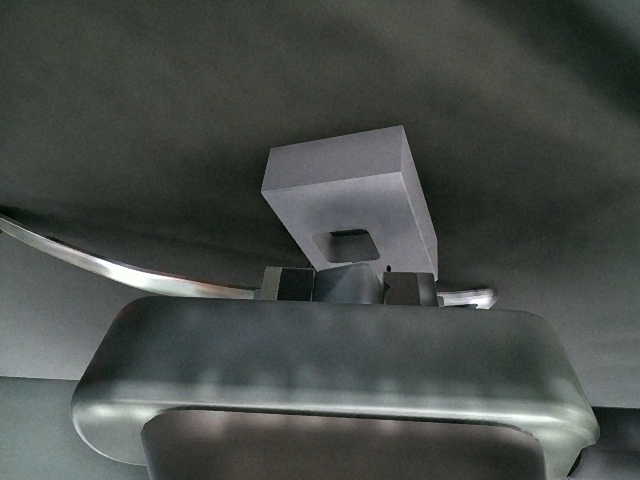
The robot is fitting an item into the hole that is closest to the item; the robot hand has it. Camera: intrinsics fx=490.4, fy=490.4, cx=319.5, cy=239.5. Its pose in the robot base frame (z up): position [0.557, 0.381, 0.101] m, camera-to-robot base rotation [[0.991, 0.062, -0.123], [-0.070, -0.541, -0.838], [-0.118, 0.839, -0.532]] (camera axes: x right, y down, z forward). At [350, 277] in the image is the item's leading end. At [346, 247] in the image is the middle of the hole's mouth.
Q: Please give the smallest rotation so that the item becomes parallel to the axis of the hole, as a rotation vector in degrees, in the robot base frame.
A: [6, -3, 0]

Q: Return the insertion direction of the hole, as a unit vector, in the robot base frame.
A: [0.00, 0.00, -1.00]

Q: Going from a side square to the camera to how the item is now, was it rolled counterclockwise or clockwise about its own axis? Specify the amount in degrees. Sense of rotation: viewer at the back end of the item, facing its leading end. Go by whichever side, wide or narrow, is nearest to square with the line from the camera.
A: 22° counterclockwise

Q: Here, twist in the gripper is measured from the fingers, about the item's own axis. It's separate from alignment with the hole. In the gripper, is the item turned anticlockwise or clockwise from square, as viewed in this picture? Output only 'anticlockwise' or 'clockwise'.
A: anticlockwise

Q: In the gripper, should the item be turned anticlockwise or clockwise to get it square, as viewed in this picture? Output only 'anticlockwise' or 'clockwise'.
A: clockwise

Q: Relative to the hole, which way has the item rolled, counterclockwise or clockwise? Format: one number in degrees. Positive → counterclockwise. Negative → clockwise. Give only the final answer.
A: 4

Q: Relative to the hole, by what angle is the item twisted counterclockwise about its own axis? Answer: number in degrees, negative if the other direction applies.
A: 4

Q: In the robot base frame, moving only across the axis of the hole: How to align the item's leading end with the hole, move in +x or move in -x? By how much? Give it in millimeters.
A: 2.1 mm -x

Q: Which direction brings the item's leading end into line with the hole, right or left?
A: Left

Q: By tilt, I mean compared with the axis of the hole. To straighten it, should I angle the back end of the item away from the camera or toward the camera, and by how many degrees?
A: Away from the camera, 6 degrees

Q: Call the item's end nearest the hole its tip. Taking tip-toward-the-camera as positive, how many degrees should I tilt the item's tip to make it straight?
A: 6 degrees

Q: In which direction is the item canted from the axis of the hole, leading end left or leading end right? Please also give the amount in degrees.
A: 3° left

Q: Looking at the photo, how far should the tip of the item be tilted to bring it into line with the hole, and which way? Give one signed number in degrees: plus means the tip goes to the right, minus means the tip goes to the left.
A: 3°
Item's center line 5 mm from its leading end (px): [349, 290]
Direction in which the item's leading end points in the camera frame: [0.07, -0.78, 0.62]
